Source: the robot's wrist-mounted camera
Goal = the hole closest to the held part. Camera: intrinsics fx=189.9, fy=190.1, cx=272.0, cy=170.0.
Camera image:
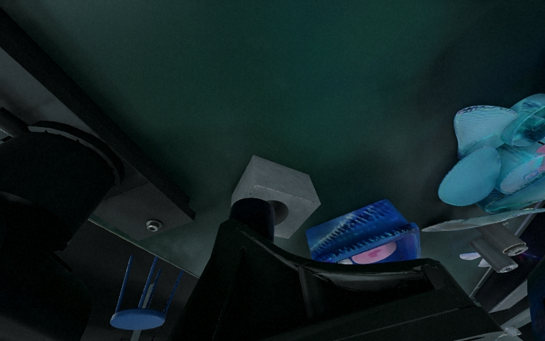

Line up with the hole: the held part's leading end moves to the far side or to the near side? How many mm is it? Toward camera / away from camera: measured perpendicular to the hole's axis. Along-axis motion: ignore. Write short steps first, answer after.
Leading end at (252, 211), hole at (268, 214)
Gap along the axis ≈ 12.5 mm
Pushed straight in, it lands at (252, 200)
Its miss has a component of 16.0 px to the near side
Scale that way ≈ 0.71 px/mm
Offset = 16.0 / 0.71 = 22.5 mm
So: Far side, 22.5 mm
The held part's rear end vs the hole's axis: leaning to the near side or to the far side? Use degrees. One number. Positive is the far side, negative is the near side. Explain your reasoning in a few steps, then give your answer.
Leading end at (252, 211)
10 mm back along its center line: (251, 221)
If it were straight, that would be at (253, 220)
The difference has a component of 0.6 px to the far side
At about 0.77 px/mm, that's 0.6 / 0.77 = 0.8 mm
Its rear end leans asin(0.8 / 10) = 5° that way, so its leading end points to the near side
So: 5
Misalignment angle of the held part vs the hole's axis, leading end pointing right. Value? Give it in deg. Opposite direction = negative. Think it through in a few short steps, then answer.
Leading end at (252, 211)
10 mm back along its center line: (251, 221)
If it were straight, that would be at (253, 220)
The difference has a component of 1.9 px left
At about 1.25 px/mm, that's 1.9 / 1.25 = 1.5 mm
Its rear end leans asin(1.5 / 10) = 9° that way, so its leading end points right
So: 9
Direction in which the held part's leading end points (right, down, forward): [0.04, -0.68, 0.73]
